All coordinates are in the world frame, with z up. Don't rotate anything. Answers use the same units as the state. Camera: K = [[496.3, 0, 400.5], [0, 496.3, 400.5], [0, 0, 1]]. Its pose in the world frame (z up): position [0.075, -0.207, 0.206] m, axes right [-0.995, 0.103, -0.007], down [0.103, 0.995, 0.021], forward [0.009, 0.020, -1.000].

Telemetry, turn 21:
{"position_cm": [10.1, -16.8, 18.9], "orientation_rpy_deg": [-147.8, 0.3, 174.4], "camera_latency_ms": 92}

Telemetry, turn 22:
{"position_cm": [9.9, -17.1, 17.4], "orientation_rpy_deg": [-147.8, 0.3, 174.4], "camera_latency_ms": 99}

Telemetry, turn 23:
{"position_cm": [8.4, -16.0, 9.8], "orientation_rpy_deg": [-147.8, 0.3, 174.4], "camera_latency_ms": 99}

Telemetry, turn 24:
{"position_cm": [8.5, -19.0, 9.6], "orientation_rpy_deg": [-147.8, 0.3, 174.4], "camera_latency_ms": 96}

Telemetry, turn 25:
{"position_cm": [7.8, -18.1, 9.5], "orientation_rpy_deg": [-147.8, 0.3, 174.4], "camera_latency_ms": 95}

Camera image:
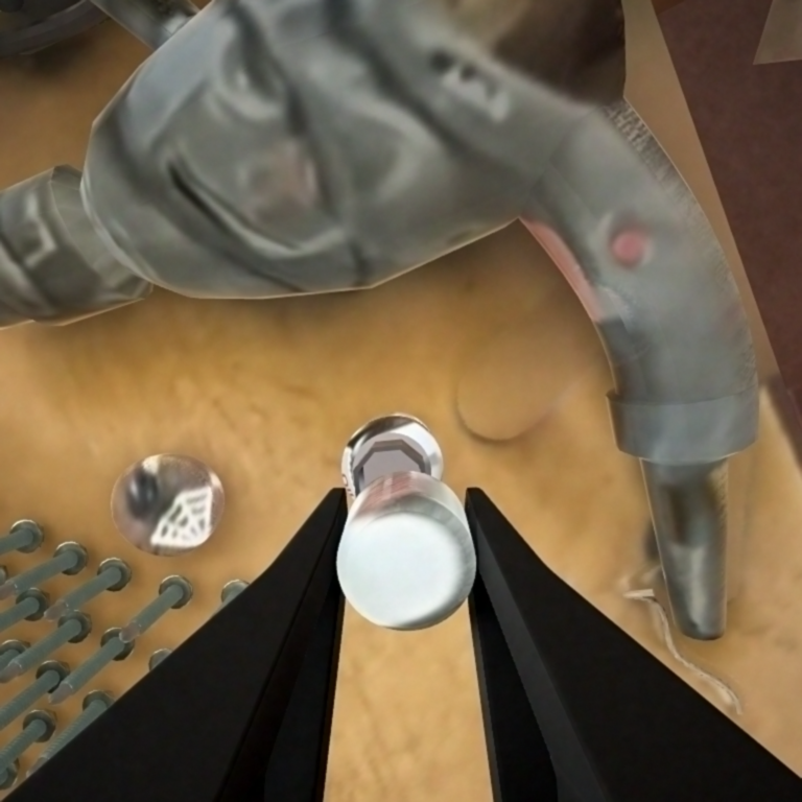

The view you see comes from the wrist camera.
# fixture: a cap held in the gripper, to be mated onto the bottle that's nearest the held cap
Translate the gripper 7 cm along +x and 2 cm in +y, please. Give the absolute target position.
[14.8, -16.1, 9.5]

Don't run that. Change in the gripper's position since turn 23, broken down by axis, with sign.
[-0.6, -2.1, -0.3]

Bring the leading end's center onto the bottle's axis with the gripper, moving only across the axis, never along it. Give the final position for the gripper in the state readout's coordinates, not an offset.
[8.2, -18.7, 9.5]

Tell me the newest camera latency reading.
95 ms
